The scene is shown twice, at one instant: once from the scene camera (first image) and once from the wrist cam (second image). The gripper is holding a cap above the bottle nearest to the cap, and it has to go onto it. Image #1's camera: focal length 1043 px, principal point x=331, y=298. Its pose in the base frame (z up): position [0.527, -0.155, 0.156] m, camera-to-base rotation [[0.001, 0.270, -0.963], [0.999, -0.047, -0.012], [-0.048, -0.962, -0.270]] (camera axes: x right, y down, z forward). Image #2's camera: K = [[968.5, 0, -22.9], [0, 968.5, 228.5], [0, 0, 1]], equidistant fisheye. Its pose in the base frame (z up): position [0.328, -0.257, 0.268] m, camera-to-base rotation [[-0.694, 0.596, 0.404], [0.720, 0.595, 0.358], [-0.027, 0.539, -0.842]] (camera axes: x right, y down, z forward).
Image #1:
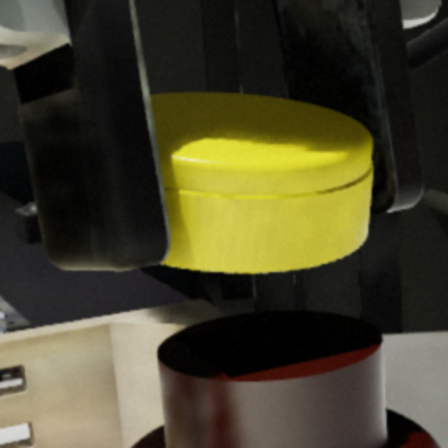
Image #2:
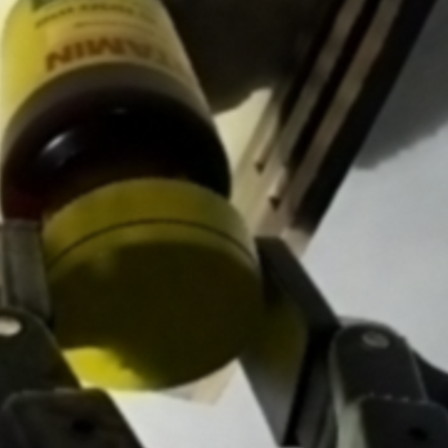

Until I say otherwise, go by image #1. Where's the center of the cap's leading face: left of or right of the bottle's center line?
left
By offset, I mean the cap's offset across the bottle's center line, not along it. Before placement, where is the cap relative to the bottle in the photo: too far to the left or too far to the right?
It's too far to the left.
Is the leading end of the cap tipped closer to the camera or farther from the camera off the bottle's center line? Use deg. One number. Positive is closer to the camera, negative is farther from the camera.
-8
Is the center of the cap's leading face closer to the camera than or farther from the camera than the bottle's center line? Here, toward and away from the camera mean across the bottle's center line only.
farther
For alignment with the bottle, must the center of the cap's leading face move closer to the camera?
yes
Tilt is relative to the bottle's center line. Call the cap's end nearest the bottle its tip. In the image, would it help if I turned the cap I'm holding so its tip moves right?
Yes
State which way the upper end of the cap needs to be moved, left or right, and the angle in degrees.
Left, 7 degrees
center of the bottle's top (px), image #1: x=270, y=342
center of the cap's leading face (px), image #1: x=228, y=221
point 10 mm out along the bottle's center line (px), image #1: x=265, y=274
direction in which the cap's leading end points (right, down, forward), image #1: [-0.08, 0.92, 0.39]
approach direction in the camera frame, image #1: [0.05, 0.96, 0.27]
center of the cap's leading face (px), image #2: x=143, y=263
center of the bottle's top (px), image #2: x=126, y=250
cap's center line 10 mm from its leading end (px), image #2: x=148, y=304
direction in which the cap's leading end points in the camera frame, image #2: [0.03, -0.69, 0.73]
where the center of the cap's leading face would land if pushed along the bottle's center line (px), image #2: x=133, y=214
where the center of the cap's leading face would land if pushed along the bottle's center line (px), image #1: x=237, y=330
